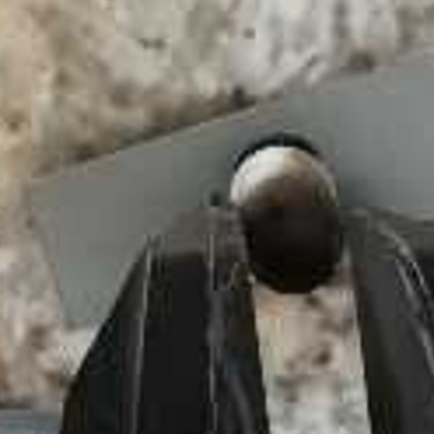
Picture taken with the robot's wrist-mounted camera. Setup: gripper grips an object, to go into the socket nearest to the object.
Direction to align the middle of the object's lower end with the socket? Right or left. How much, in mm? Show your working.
Leading end at (282, 195), socket at (282, 187)
Gap along the axis ≈ 9.2 mm
Pushed straight in, it lands at (280, 188)
Its miss has a component of 2.4 px left
Scale that way ≈ 5.77 px/mm
Offset = 2.4 / 5.77 = 0.4 mm
Answer: right, 0.4 mm
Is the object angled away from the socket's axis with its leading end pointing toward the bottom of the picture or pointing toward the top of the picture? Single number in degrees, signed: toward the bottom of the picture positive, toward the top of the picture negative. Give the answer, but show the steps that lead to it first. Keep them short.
Leading end at (282, 195)
10 mm back along its center line: (287, 226)
If it were straight, that would be at (284, 204)
The difference has a component of 21.9 px toward the bottom of the picture
At about 6.71 px/mm, that's 21.9 / 6.71 = 3.3 mm
Its tail end leans asin(3.3 / 10) = 19° that way, so its leading end points toward the top of the picture
Answer: -19
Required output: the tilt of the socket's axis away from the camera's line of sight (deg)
7 deg
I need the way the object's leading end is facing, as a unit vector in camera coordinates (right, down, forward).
[-0.01, -0.39, 0.92]
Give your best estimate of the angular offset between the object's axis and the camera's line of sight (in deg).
27 deg
